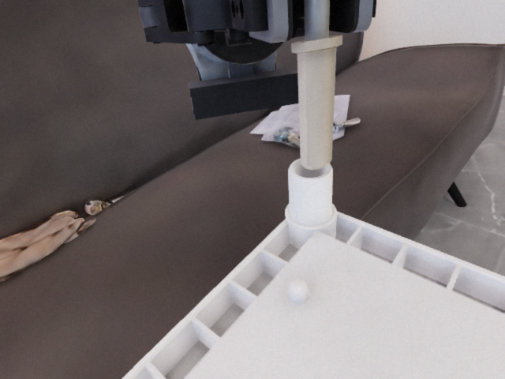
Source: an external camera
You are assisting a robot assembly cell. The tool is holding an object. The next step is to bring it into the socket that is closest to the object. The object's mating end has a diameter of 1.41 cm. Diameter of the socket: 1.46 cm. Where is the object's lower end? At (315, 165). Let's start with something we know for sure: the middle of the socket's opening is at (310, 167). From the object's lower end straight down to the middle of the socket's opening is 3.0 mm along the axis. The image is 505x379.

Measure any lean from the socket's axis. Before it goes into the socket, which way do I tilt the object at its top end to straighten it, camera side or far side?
Camera side
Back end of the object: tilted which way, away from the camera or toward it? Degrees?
Away from the camera, 7°
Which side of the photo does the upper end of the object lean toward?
The left.
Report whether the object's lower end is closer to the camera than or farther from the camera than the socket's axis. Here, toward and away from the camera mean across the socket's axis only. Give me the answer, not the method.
closer
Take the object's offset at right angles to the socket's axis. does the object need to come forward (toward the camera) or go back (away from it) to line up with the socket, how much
back, 2.9 mm
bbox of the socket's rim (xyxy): [293, 158, 327, 177]
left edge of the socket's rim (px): (293, 167)
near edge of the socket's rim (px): (310, 177)
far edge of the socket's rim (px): (310, 158)
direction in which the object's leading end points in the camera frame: [0.13, 0.86, 0.49]
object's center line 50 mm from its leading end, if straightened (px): (316, 45)
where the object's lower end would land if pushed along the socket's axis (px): (315, 171)
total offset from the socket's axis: 3.9 mm
